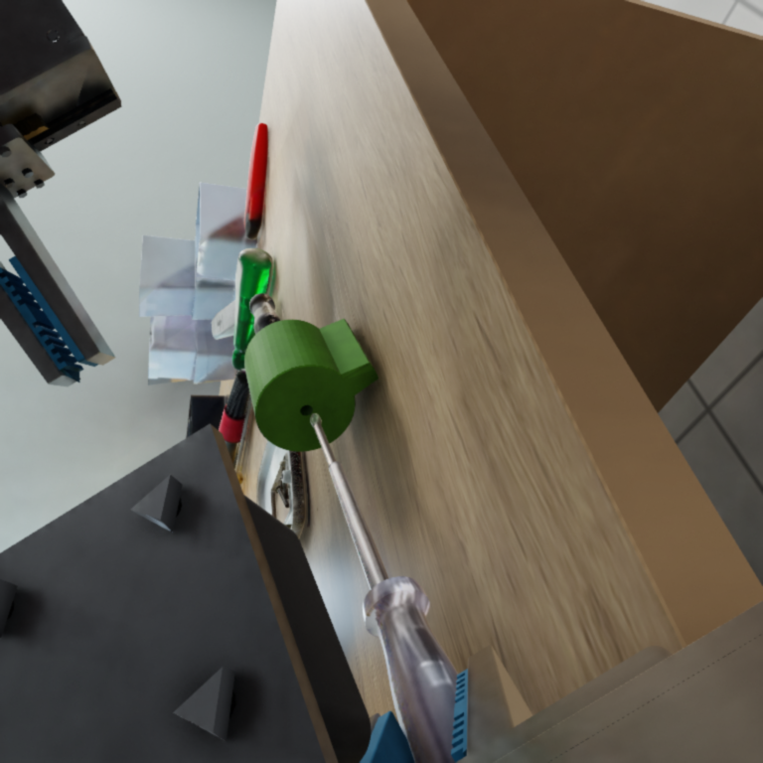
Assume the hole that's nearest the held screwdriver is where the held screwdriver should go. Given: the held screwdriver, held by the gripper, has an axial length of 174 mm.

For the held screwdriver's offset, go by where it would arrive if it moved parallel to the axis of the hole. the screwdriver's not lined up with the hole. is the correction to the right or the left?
to the left

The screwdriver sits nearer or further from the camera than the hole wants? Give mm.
Nearer, 4 mm.
